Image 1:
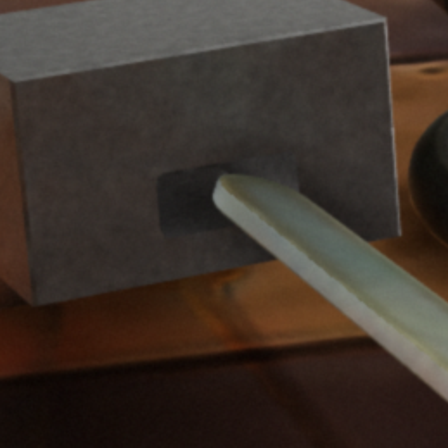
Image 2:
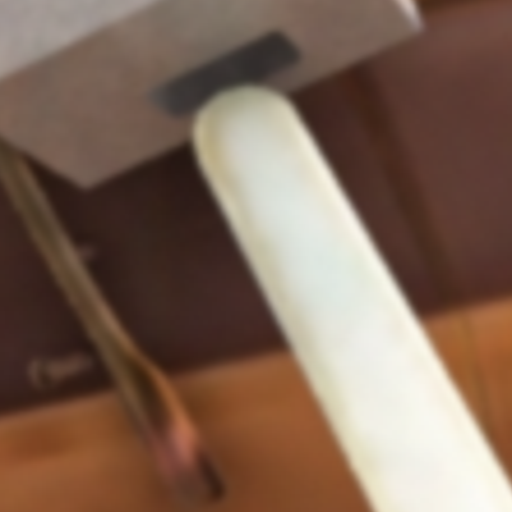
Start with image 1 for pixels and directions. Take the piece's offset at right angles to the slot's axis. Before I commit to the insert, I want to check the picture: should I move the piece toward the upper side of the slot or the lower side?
Move it toward the lower side in the picture.

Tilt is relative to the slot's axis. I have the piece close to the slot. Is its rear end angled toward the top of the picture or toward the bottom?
Bottom

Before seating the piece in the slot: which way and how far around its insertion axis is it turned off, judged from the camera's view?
clockwise 18.8°

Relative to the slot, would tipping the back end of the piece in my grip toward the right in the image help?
No

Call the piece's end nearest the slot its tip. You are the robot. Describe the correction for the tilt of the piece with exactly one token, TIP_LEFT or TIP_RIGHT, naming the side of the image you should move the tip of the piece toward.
TIP_RIGHT

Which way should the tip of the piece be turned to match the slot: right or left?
Right
